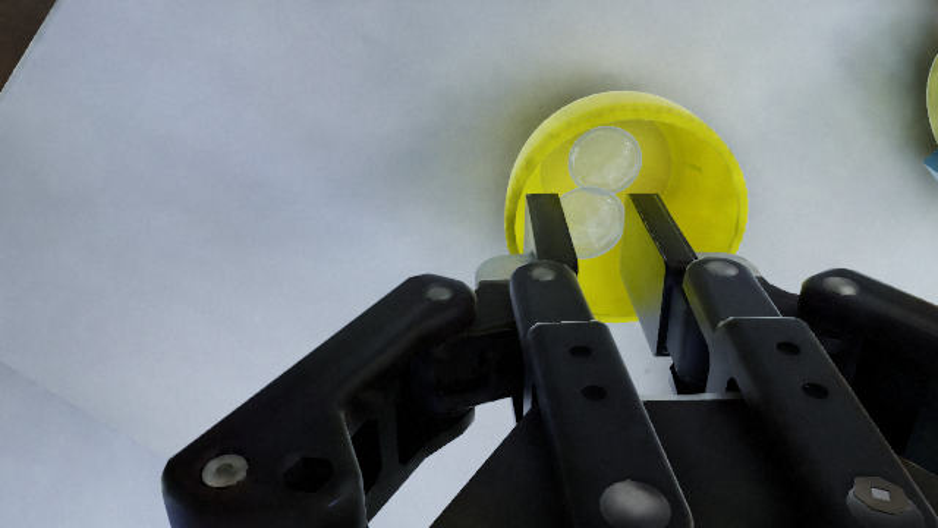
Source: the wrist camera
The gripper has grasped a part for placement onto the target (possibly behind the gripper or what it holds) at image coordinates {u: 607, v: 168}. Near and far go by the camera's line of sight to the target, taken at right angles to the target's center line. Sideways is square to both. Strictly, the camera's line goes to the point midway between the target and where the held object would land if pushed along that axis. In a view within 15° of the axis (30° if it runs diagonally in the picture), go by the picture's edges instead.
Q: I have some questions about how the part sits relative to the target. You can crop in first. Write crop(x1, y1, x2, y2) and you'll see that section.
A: crop(460, 110, 640, 290)
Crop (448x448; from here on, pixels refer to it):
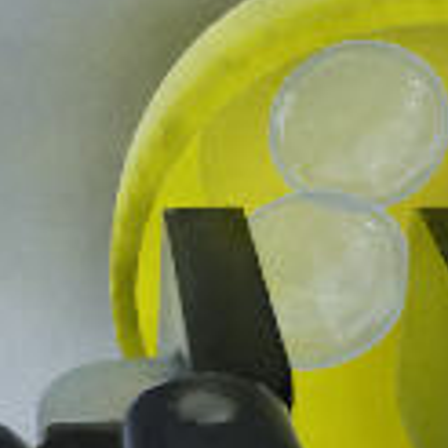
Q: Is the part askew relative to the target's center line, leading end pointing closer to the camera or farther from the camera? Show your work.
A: Leading end at [308, 265]
10 mm back along its center line: [323, 330]
If it were straight, that would be at [321, 314]
The difference has a component of 16.9 px farther from the camera
At about 9.42 px/mm, that's 16.9 / 9.42 = 1.8 mm
Its back end leans asin(1.8 / 10) = 10° that way, so its leading end points closer to the camera
Final answer: Closer
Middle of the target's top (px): [366, 145]
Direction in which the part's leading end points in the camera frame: [-0.02, -0.65, 0.76]
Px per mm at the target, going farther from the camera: 8.5
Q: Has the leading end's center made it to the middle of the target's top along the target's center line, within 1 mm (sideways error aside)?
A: No
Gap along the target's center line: 24.0 mm
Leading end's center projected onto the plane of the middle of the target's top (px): [281, 164]
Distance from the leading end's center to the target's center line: 9.2 mm
